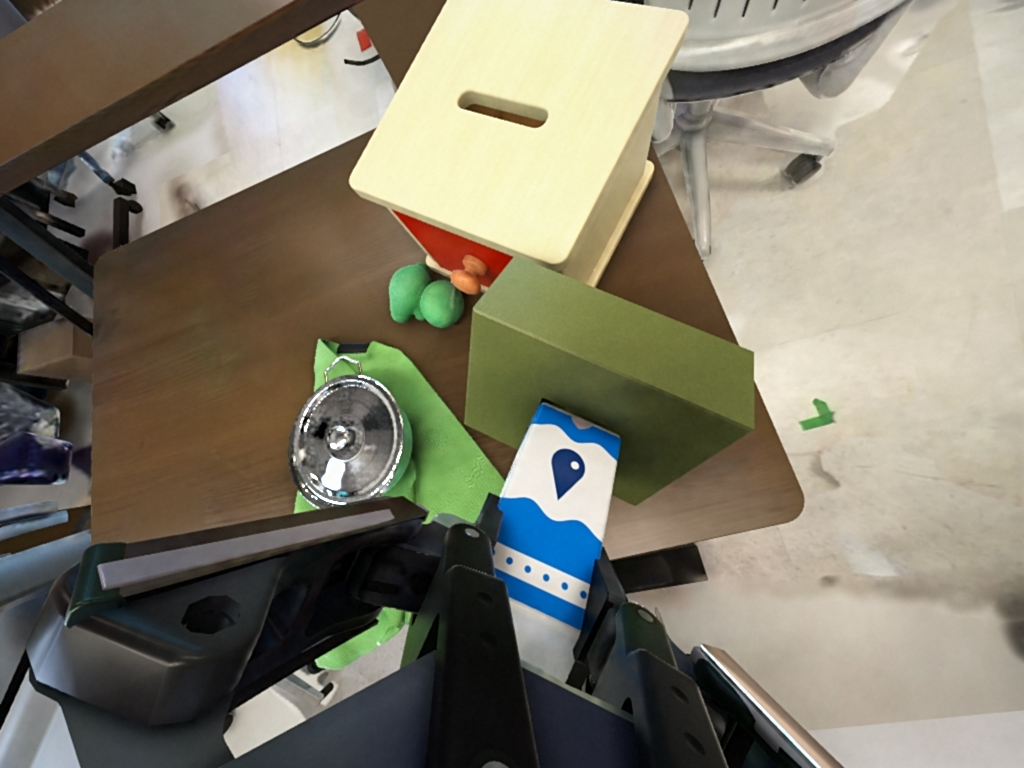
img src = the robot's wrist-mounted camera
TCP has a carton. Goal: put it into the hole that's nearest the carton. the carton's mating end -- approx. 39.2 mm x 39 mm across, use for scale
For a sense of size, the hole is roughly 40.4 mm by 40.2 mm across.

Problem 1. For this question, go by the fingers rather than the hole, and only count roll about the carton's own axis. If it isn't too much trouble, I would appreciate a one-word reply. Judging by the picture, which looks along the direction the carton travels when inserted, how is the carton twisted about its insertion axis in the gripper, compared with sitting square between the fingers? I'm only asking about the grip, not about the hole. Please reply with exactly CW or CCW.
CCW
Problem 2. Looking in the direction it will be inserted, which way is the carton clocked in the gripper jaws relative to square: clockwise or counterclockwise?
Counterclockwise
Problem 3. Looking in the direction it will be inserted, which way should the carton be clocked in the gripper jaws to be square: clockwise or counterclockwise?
Clockwise
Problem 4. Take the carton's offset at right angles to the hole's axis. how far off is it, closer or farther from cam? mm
closer, 1.8 mm
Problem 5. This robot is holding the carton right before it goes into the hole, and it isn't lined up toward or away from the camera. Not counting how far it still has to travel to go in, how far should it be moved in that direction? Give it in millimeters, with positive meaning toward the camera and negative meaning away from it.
-1.8 mm
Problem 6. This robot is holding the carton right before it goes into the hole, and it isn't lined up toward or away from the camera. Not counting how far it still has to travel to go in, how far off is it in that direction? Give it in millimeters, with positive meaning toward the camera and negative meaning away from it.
+1.8 mm
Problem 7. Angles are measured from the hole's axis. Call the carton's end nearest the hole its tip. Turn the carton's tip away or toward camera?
toward
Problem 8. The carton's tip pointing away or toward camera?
away
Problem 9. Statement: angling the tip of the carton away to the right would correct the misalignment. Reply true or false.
true
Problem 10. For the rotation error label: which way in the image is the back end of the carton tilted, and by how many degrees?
Right, 3°
